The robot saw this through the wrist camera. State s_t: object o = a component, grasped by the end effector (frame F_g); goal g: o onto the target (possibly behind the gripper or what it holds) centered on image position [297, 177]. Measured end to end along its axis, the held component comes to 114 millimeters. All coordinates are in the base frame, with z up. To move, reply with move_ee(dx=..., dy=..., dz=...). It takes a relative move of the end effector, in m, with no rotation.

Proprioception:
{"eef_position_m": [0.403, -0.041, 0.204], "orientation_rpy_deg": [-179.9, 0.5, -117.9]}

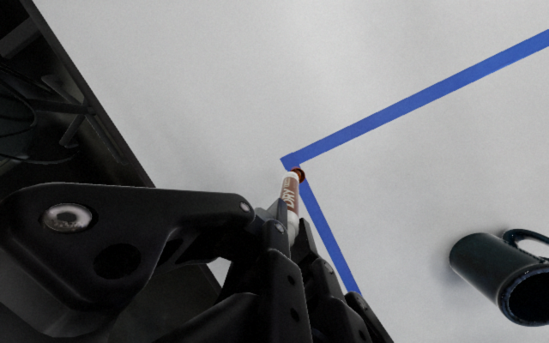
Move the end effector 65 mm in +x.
move_ee(dx=0.065, dy=0.000, dz=0.000)
